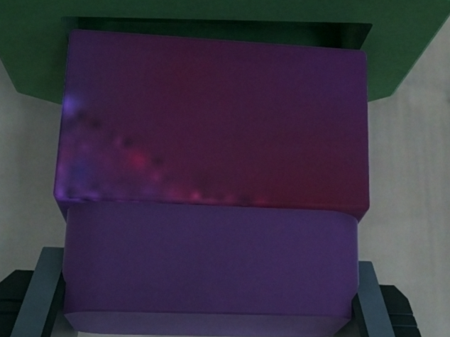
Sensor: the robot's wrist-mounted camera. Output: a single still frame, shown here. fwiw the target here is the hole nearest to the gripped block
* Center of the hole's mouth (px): (217, 52)
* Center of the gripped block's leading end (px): (218, 70)
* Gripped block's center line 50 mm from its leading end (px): (211, 288)
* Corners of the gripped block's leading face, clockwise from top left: (69, 26), (367, 47), (341, 106), (85, 92)
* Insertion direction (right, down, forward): [-0.05, -0.97, 0.23]
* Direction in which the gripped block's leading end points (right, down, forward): [0.00, -0.95, 0.31]
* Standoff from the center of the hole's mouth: 4.3 mm
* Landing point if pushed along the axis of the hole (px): (218, 53)
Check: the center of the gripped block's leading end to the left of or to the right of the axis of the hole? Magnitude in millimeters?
Right, 0.2 mm
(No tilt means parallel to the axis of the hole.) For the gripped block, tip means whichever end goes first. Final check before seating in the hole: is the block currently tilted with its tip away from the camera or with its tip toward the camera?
It is tilted with its tip 4.5° away from the camera.
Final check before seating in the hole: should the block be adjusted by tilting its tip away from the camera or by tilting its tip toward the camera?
It should be adjusted by tilting its tip 4.5° toward the camera.
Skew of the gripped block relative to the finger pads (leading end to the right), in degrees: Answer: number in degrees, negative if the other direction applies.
-0.8
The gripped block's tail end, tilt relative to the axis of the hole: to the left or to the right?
Left
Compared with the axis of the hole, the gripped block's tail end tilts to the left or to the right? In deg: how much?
Left, 3.1°
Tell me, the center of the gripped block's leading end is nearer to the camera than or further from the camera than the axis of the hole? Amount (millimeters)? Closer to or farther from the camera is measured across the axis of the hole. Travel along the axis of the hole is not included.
Further, 0.3 mm
